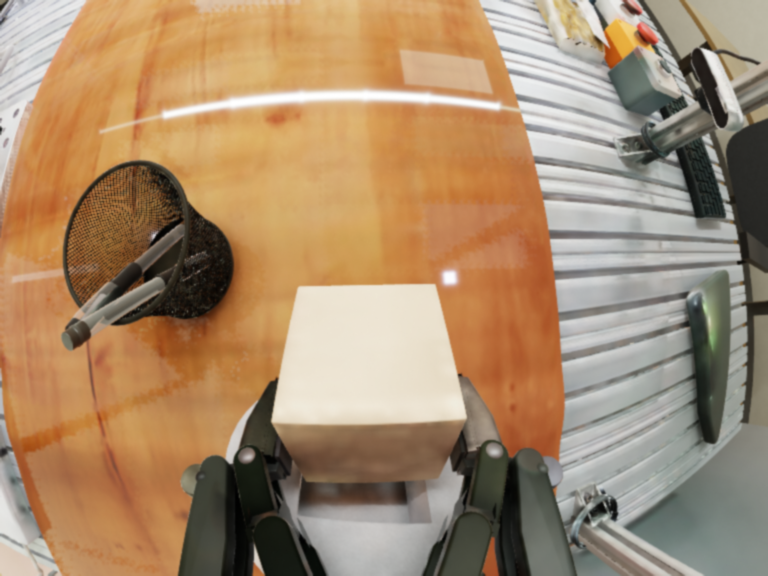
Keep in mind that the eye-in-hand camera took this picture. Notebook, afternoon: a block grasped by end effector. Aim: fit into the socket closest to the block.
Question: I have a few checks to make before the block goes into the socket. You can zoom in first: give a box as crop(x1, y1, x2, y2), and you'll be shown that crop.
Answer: crop(210, 186, 600, 576)
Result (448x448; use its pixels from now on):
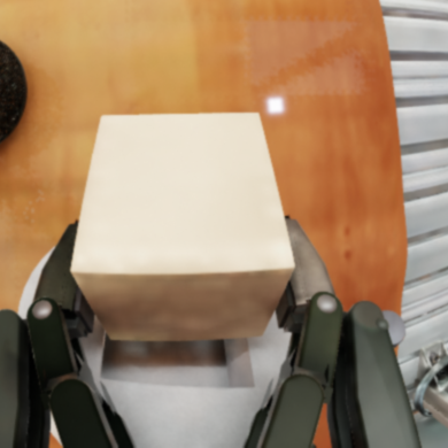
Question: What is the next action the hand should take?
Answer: Swing the block's back end 8 degrees right and 16 degrees away from the camera, pivoting on its leading end. Shift the block 3.8 mm right and 12.3 mm towards the camera. Then guide it straight in.
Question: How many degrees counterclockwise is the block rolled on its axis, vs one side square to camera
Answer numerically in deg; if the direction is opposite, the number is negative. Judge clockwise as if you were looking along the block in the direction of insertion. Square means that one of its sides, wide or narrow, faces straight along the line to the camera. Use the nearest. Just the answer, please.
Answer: -1
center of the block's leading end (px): (184, 269)
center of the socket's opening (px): (177, 318)
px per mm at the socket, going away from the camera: 1.8
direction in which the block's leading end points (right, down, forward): [-0.01, 0.77, 0.64]
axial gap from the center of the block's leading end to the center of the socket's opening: 18.5 mm
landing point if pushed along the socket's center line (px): (176, 295)
